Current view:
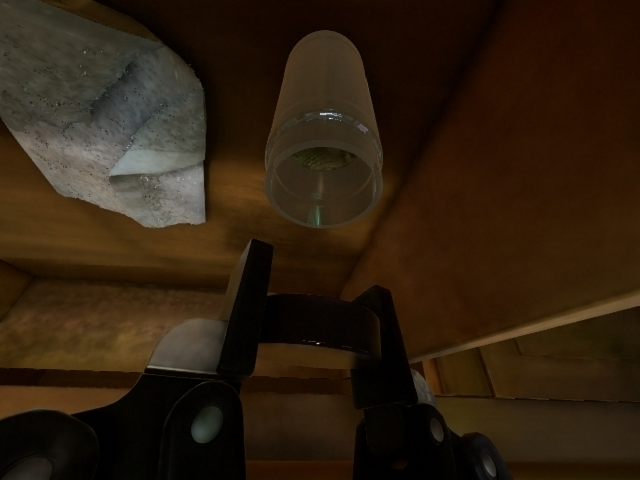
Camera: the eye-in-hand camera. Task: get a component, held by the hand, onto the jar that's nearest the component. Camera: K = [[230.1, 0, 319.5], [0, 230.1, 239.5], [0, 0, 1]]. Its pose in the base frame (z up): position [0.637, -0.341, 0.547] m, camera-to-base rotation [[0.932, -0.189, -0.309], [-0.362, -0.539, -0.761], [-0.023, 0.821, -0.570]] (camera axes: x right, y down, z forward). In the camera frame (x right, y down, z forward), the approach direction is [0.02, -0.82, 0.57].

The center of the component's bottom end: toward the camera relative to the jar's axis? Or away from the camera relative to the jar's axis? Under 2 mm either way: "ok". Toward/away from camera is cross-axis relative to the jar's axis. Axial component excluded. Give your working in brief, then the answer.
Leading end at [311, 318], jar at [323, 193]
Gap along the axis ≈ 33.5 mm
Pushed straight on, it lands at [315, 237]
Its miss has a component of 43.7 px away from the camera
Scale that way ≈ 1.73 px/mm
Offset = 43.7 / 1.73 = 25.3 mm
Answer: Away
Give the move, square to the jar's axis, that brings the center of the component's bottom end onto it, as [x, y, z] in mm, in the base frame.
[11.9, 22.5, 0.0]
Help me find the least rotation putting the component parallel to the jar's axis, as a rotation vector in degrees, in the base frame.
[2, 3, 0]
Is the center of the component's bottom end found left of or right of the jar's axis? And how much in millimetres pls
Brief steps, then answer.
Leading end at [311, 318], jar at [323, 193]
Gap along the axis ≈ 33.5 mm
Pushed straight on, it lands at [315, 237]
Its miss has a component of 6.2 px left
Scale that way ≈ 2.67 px/mm
Offset = 6.2 / 2.67 = 2.3 mm
Answer: Left, 2.3 mm
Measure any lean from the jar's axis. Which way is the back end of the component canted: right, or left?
It's canted left.
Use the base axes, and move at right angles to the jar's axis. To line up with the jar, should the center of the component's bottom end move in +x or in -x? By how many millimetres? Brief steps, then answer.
Move right ≈ 2.3 mm, along [0.92, -0.39, 0.00]
Move away from the camera ≈ -25.3 mm, along [-0.39, -0.92, 0.00]
x: 2.3 × 0.92 + -25.3 × -0.39 = 12.0 mm
Answer: +x, 12.0 mm
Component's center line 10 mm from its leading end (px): [308, 351]
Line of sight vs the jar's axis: 44 degrees
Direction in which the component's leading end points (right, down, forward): [0.08, -0.82, 0.57]
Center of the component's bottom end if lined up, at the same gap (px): [321, 289]
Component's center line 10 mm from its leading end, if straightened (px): [310, 351]
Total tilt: 4 degrees
